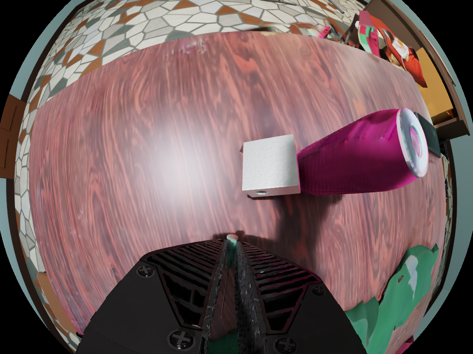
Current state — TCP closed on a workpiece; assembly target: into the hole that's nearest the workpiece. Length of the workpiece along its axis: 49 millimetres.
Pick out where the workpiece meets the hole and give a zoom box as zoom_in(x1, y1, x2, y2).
zoom_in(180, 140, 340, 300)
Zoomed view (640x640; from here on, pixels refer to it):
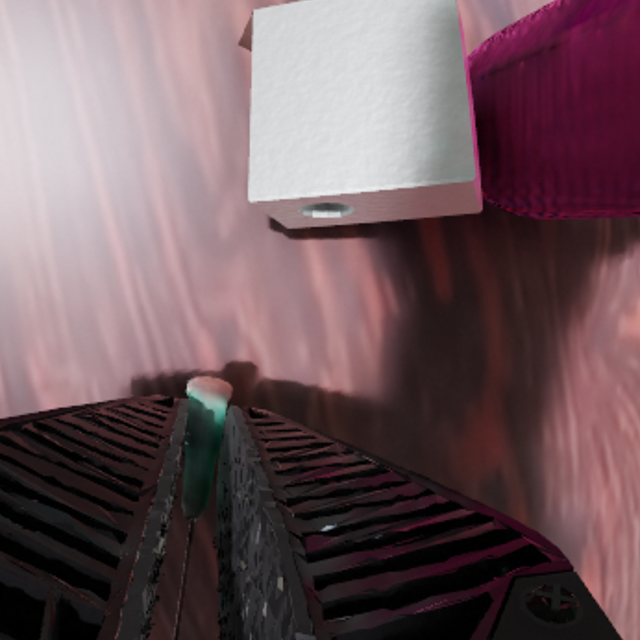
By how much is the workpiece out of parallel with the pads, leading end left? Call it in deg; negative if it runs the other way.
0
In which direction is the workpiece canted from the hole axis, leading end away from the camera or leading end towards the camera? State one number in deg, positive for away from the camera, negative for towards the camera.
27
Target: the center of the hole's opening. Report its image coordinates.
(326, 210)
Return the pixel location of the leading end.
(209, 386)
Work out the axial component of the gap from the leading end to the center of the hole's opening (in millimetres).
28.2 mm
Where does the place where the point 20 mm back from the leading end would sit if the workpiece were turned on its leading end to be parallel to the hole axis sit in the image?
(204, 515)
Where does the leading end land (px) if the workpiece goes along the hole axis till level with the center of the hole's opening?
(217, 207)
